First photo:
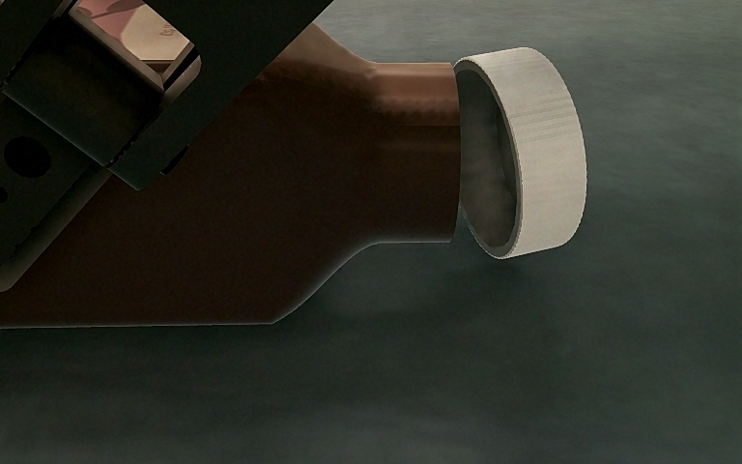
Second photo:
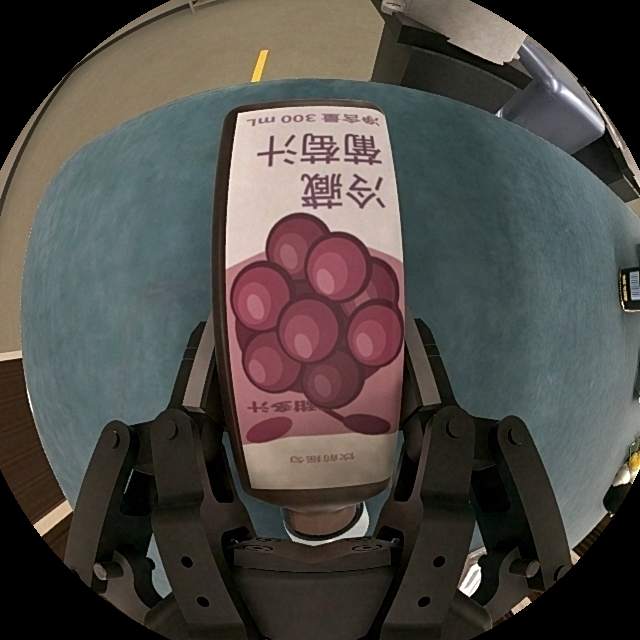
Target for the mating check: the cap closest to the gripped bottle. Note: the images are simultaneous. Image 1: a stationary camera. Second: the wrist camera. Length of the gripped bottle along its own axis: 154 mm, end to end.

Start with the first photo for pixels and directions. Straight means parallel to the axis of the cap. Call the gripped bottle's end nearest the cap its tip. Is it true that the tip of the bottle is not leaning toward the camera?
No
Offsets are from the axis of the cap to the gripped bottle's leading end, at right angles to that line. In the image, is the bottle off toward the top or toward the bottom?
Top
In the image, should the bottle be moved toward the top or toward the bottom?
Bottom
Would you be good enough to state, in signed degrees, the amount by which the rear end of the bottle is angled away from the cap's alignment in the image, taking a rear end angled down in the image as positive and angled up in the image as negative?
-11°
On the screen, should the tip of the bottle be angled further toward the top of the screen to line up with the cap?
Yes
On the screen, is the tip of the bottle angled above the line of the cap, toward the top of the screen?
No
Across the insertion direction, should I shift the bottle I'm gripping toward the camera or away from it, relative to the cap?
I should shift it away from the camera.
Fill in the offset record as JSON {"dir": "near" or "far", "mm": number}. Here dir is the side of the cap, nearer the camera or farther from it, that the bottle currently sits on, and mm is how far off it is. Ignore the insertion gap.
{"dir": "near", "mm": 2}
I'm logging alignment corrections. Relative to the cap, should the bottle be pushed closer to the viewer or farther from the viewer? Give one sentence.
It should be pushed farther from the viewer.
